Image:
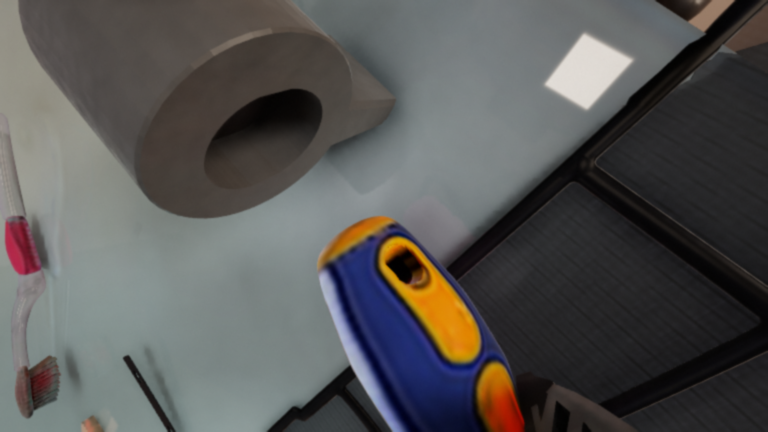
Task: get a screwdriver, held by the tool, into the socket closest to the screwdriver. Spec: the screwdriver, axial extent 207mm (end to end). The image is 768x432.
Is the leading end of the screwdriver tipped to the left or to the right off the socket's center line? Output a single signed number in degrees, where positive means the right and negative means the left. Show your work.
Leading end at (347, 227)
50 mm back along its center line: (456, 403)
If it were straight, that would be at (490, 382)
The difference has a component of 40.3 px to the left
At about 4.31 px/mm, that's 40.3 / 4.31 = 9.4 mm
Its tail end leans asin(9.4 / 50) = 11° that way, so its leading end points to the right
So: 11
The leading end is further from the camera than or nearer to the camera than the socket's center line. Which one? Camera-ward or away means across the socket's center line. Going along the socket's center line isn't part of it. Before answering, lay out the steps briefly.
Leading end at (347, 227), socket at (270, 142)
Gap along the axis ≈ 25.6 mm
Pushed straight in, it lands at (284, 159)
Its miss has a component of 21.1 px further from the camera
Scale that way ≈ 2.19 px/mm
Offset = 21.1 / 2.19 = 9.6 mm
So: further
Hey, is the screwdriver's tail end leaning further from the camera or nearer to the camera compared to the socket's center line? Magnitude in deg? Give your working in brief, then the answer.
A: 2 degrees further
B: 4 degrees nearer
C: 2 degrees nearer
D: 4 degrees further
If it were straight, the screwdriver would be seen about 79° from end-on
It's seen about 83° from end-on
Its tail end leans 83 - 79 = 4° further from the camera, so its leading end points nearer to the camera
So: D
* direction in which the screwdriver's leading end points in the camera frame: [-0.53, -0.84, 0.09]
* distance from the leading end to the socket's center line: 9.6 mm
